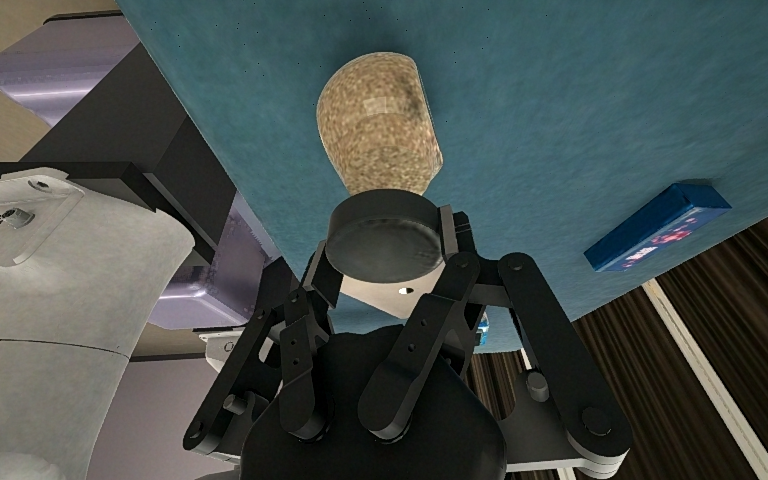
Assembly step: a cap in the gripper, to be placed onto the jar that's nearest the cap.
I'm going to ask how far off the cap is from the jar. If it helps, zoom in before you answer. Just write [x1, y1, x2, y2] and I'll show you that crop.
[260, 80, 470, 290]
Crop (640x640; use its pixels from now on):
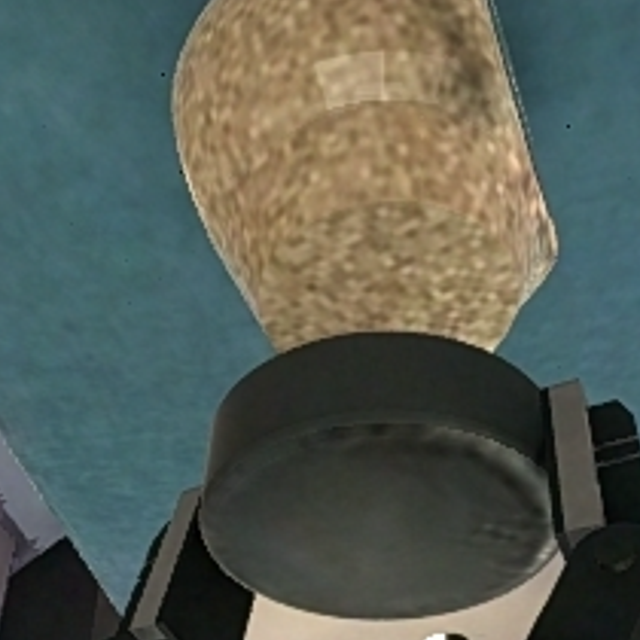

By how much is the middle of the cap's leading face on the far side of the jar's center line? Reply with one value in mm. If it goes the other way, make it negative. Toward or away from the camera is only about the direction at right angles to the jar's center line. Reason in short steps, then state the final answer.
Leading end at [384, 455], jar at [388, 309]
Gap along the axis ≈ 34.0 mm
Pushed straight on, it lands at [376, 326]
Its miss has a component of 15.5 px further from the camera
Scale that way ≈ 3.41 px/mm
Offset = 15.5 / 3.41 = 4.5 mm
Final answer: 4.5

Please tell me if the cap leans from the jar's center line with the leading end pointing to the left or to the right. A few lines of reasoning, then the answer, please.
Leading end at [384, 455]
10 mm back along its center line: [384, 498]
If it were straight, that would be at [386, 500]
The difference has a component of 1.7 px to the left
At about 5.44 px/mm, that's 1.7 / 5.44 = 0.3 mm
Its back end leans asin(0.3 / 10) = 2° that way, so its leading end points to the right
Final answer: right
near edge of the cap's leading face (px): [374, 329]
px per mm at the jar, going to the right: 4.8
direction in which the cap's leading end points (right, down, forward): [-0.01, -0.81, 0.58]
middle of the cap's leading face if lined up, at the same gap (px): [398, 440]
